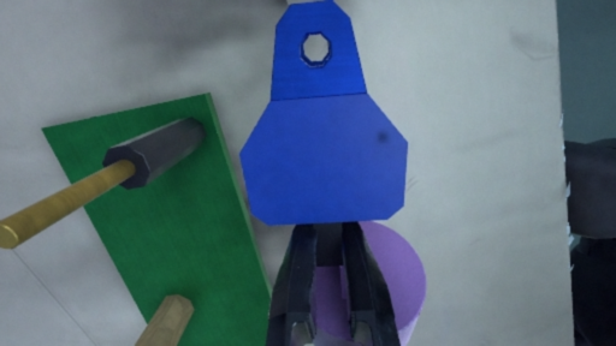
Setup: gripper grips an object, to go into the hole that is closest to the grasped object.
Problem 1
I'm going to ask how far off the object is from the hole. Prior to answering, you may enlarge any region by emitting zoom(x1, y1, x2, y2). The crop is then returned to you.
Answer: zoom(180, 66, 460, 346)
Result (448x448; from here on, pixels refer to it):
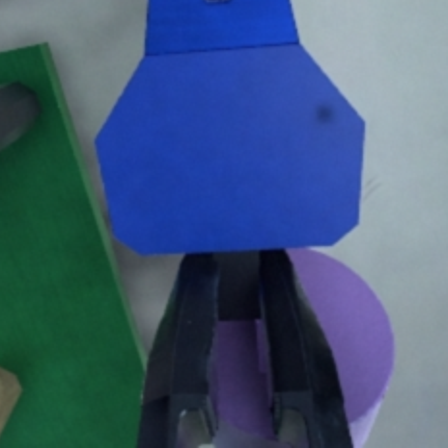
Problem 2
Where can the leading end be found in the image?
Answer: (238, 292)
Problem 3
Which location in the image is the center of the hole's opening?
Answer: (282, 325)
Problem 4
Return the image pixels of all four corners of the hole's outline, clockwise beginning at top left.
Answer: (253, 286), (302, 284), (317, 371), (259, 372)
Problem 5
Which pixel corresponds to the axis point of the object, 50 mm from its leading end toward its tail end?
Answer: (228, 136)
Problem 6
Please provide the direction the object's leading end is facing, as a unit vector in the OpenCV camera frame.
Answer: [0.09, 0.90, 0.43]
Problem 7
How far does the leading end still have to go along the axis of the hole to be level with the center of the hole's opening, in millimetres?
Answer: 7 mm
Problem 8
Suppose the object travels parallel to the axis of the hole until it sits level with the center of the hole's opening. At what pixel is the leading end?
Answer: (239, 304)
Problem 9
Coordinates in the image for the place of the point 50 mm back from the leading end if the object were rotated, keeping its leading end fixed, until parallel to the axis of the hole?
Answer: (229, 166)
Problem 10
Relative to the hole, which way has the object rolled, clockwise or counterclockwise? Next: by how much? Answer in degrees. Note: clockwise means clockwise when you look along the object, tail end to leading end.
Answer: 0 degrees
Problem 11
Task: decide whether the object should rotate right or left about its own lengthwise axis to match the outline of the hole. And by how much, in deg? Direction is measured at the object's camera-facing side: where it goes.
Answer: 0 degrees
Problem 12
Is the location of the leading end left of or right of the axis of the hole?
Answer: left
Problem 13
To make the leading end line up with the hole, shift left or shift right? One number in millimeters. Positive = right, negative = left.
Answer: 13
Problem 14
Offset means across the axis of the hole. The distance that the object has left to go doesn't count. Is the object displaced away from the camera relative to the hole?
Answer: Yes
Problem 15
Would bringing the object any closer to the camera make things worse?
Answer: No
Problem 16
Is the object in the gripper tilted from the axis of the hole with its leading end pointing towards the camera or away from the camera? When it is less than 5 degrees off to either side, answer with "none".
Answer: towards
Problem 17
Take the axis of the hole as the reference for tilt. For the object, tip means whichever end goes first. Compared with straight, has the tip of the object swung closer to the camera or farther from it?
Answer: closer
